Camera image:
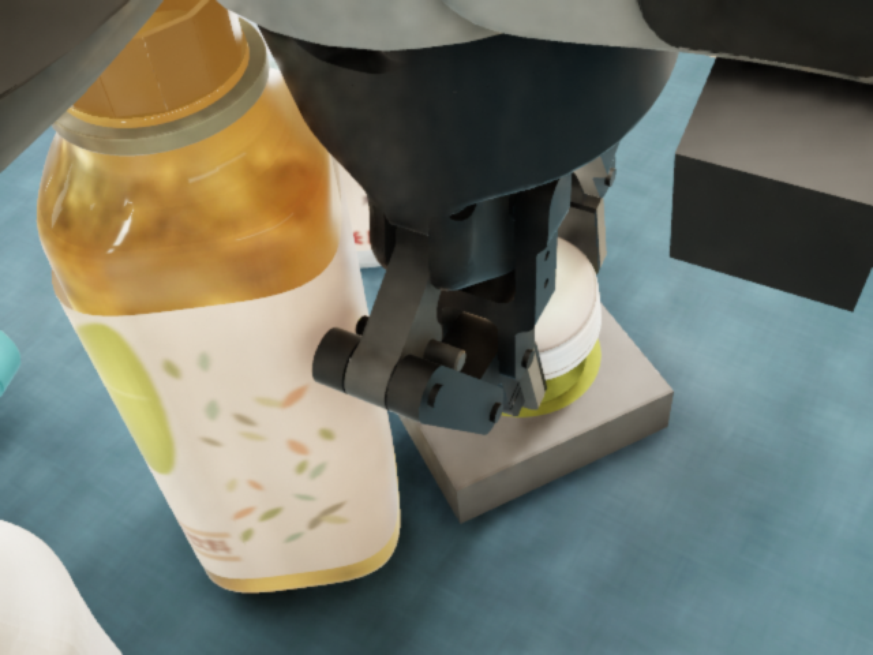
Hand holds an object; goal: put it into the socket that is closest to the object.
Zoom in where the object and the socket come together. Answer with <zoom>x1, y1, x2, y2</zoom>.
<zoom>330, 160, 650, 480</zoom>
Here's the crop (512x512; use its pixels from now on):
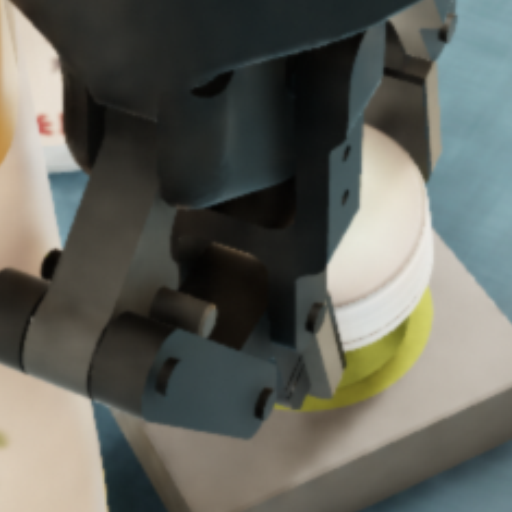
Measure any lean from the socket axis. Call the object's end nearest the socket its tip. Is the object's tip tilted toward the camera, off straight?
No.
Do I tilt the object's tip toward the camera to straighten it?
Yes.
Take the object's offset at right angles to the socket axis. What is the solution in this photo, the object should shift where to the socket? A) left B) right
A
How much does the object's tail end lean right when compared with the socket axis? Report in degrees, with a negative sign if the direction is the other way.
-5
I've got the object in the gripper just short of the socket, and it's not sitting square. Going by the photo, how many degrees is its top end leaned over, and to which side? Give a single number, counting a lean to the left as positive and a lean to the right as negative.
5°
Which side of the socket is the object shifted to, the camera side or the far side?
The camera side, 2 mm.
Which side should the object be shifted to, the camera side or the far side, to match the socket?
The far side, 2 mm.
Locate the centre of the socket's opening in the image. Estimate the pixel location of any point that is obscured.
x=304, y=307
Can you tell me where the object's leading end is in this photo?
x=324, y=255
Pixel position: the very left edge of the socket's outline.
x=200, y=308
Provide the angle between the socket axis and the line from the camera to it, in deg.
39 degrees
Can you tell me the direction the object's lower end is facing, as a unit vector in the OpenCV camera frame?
[0.18, 0.43, 0.88]
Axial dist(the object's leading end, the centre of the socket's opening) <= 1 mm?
no
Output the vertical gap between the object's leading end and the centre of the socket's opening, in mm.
18 mm
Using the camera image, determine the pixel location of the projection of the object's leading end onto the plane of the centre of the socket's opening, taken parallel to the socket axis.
x=324, y=315
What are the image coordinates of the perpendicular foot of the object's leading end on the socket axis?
x=303, y=247
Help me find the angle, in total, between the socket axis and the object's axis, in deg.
16 degrees
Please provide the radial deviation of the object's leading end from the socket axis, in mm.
4 mm
